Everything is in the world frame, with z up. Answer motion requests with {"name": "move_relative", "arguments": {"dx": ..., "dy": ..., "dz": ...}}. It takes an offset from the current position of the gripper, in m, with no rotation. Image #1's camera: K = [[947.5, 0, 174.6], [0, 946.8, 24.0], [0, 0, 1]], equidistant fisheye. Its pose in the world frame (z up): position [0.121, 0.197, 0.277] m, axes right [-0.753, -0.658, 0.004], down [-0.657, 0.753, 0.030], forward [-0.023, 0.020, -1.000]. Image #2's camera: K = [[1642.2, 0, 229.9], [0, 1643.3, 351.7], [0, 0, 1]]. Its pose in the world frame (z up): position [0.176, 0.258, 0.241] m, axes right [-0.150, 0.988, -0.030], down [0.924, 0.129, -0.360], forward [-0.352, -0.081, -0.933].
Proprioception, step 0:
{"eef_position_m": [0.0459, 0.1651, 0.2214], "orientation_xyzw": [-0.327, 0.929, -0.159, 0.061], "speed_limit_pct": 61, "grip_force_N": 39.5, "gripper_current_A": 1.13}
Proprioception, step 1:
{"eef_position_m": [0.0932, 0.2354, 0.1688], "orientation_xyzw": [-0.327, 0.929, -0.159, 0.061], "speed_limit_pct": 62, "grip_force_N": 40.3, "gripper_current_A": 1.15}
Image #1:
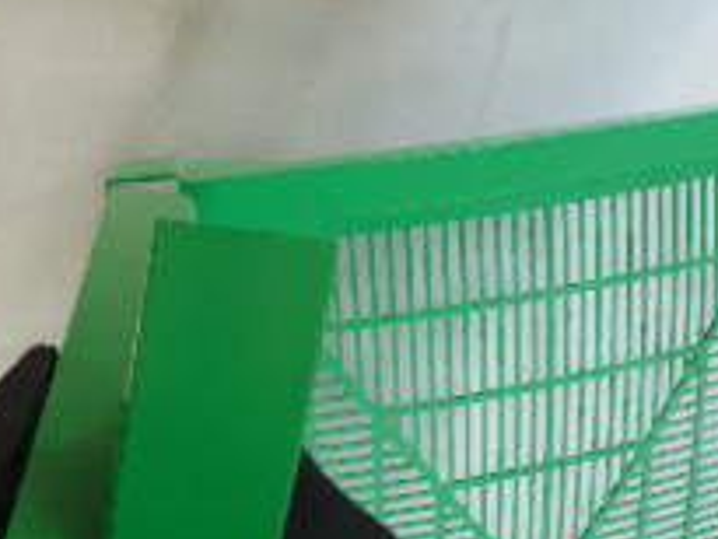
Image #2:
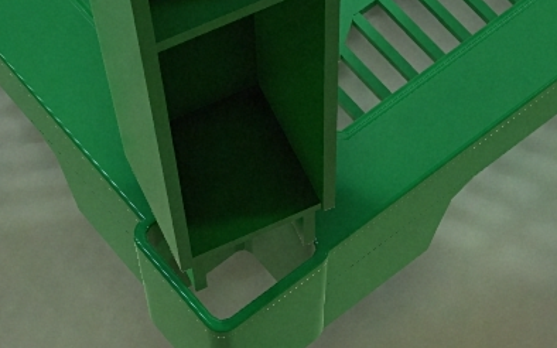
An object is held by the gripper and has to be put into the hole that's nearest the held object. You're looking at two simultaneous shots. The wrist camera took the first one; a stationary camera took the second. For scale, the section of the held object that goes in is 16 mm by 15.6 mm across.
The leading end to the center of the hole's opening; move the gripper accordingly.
{"name": "move_relative", "arguments": {"dx": 0.0003, "dy": 0.0000, "dz": -0.0069}}
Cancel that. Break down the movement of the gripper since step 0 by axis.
[0.0473, 0.0703, -0.0526]
